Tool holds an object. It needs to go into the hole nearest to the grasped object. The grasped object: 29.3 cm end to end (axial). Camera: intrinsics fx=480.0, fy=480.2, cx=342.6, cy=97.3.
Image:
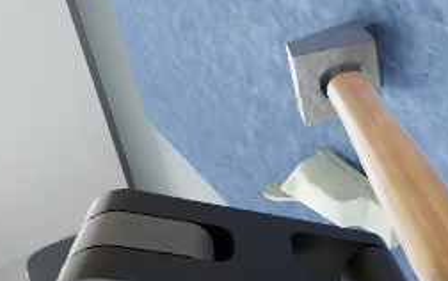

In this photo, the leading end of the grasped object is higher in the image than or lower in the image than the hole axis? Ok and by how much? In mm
Higher, 2.3 mm
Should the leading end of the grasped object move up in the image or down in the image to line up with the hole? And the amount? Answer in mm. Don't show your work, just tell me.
Down, 2.3 mm
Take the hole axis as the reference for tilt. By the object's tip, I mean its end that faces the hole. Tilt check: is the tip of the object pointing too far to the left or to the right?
right
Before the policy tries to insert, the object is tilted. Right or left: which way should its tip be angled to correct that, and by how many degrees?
Left, 2.1 degrees
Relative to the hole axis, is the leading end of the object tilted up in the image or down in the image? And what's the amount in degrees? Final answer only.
Down, 1.0 degrees
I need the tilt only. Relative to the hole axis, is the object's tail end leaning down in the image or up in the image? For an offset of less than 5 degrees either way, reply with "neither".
neither
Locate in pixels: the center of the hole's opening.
(343, 81)
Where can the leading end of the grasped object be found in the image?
(347, 87)
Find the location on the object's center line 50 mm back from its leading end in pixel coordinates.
(366, 117)
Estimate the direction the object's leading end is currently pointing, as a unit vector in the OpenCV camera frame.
[-0.18, -0.34, 0.92]
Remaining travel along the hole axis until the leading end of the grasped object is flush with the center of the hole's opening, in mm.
Unclear at this size: probably 0 to 26 mm. A closer look would help.
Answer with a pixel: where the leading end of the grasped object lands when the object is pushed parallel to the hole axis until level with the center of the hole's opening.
(341, 78)
